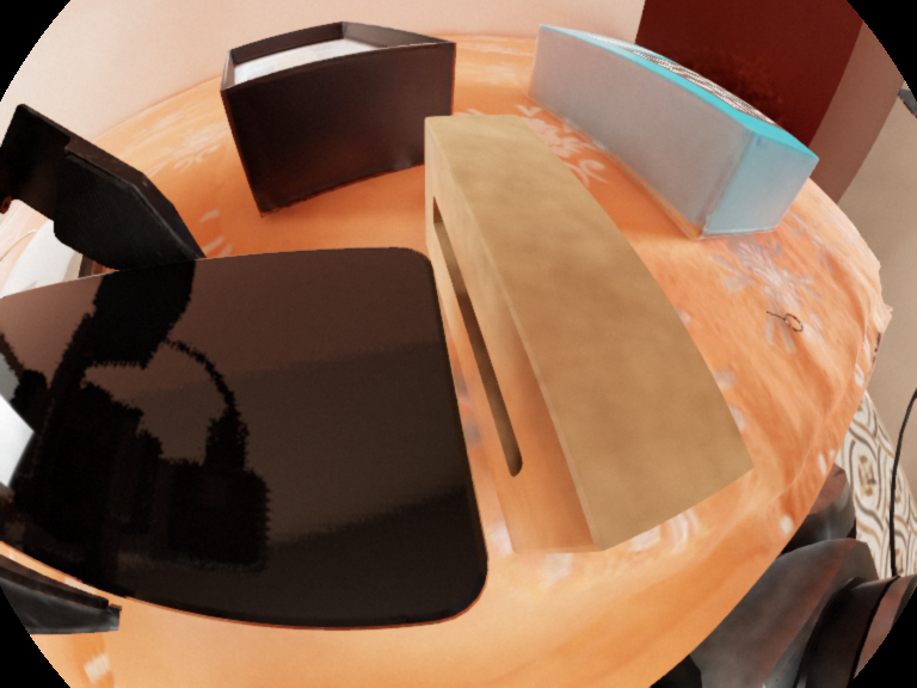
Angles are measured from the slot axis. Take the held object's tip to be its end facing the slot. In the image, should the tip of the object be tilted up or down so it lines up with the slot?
up
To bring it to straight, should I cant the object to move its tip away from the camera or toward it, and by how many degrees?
Tip toward the camera, 2°
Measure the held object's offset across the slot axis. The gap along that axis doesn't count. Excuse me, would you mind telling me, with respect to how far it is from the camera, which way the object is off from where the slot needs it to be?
Too near the camera
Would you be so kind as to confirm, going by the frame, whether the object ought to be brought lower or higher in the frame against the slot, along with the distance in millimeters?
Higher, 15.0 mm
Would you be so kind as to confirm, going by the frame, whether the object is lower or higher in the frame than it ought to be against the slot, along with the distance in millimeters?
Lower, 15.0 mm
